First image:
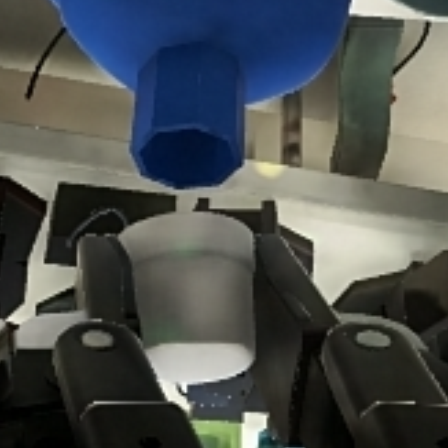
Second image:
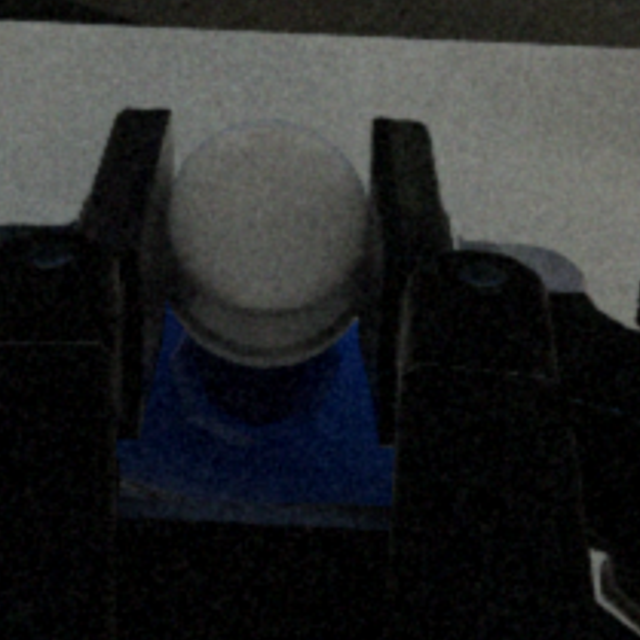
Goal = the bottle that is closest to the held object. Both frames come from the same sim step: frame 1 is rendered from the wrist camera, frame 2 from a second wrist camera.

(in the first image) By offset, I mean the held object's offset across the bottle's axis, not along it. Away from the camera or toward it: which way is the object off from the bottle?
away

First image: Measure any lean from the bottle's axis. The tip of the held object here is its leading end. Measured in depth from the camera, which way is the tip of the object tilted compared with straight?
Toward the camera
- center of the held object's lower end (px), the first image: (182, 245)
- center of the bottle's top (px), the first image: (186, 157)
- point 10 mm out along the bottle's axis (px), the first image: (183, 204)
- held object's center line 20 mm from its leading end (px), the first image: (190, 348)
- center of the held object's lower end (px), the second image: (265, 258)
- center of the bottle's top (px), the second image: (260, 355)
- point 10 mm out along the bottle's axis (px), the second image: (272, 348)
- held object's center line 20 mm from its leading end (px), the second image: (267, 219)
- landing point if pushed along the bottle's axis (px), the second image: (251, 273)
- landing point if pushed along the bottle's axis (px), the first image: (185, 190)

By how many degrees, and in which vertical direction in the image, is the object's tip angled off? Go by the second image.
3° down
